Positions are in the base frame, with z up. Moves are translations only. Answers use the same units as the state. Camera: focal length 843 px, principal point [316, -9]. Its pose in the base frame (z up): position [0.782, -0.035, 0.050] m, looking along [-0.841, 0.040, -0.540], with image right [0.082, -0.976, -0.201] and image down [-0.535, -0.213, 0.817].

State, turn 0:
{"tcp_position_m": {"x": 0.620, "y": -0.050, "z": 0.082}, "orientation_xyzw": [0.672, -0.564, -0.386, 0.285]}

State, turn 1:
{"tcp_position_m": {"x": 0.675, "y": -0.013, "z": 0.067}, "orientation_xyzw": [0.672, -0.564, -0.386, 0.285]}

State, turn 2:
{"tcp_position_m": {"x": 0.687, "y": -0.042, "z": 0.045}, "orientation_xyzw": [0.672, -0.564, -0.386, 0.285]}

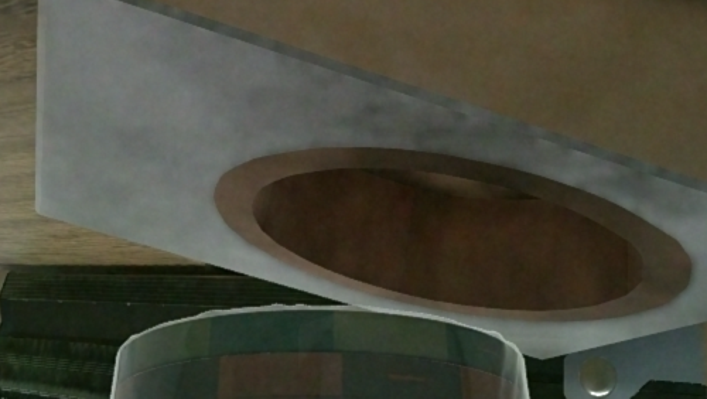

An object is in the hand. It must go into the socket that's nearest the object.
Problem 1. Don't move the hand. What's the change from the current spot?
{"x": 0.000, "y": 0.000, "z": 0.000}

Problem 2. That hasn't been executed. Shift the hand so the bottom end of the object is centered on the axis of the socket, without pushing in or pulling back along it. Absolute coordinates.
{"x": 0.685, "y": -0.053, "z": 0.045}

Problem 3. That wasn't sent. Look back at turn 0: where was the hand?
{"x": 0.620, "y": -0.050, "z": 0.082}
